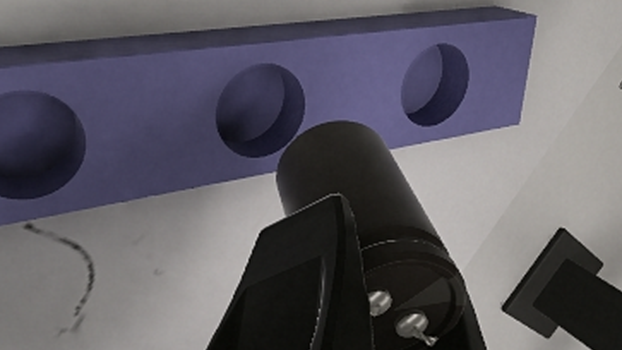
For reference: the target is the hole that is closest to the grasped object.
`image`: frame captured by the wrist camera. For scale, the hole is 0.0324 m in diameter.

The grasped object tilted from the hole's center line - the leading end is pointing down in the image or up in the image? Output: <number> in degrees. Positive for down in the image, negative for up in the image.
-9

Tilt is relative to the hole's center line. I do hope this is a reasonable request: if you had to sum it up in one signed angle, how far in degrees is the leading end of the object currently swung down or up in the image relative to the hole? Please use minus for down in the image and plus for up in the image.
+9°
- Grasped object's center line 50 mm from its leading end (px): (395, 318)
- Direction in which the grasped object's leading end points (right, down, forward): [-0.20, -0.54, 0.82]

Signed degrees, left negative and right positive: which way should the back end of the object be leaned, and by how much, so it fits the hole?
+17°

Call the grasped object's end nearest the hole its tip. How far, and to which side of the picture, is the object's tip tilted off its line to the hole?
17° to the right

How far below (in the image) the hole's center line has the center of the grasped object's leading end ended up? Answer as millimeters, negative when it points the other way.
-6

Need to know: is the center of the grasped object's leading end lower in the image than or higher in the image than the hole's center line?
Higher
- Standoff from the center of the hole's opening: 61 mm
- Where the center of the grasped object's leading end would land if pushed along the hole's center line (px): (235, 98)
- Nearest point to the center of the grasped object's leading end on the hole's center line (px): (363, 182)
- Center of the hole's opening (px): (261, 111)
